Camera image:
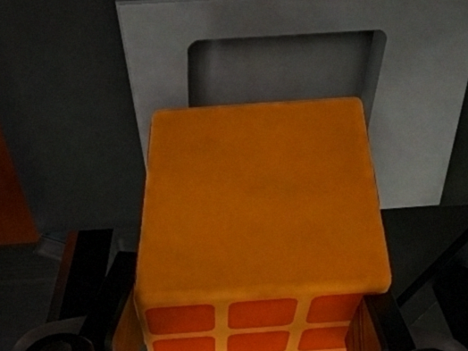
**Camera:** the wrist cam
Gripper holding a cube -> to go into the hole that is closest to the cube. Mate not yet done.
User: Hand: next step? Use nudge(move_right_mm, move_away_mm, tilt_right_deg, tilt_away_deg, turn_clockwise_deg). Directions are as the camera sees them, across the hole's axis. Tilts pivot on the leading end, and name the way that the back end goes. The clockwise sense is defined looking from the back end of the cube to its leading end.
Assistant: nudge(10.9, -4.4, 3, -14, 0)

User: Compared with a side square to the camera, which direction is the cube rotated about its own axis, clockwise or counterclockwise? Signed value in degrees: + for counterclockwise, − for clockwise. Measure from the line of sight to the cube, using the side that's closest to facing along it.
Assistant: -1

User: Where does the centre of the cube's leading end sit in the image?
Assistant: (252,163)

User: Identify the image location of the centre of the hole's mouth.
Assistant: (280,119)

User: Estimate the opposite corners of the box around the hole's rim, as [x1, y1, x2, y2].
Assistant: [173, 29, 386, 194]

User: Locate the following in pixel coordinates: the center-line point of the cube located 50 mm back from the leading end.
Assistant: (264,317)

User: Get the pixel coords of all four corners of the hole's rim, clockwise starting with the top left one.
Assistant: (173,41), (386,29), (367,182), (192,194)

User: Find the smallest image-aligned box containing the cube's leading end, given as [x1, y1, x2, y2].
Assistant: [138, 93, 358, 218]

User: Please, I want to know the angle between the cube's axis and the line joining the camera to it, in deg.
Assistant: 51 degrees

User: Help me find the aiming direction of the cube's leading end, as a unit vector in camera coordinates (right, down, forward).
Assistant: [-0.07, -0.81, 0.59]

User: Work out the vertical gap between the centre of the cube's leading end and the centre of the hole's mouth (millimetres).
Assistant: 14.6 mm

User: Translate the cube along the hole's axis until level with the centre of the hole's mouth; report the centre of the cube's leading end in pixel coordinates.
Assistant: (249,136)

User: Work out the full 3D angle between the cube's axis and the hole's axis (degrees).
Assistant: 15 degrees

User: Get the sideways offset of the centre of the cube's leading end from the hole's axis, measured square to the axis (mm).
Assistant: 11.7 mm
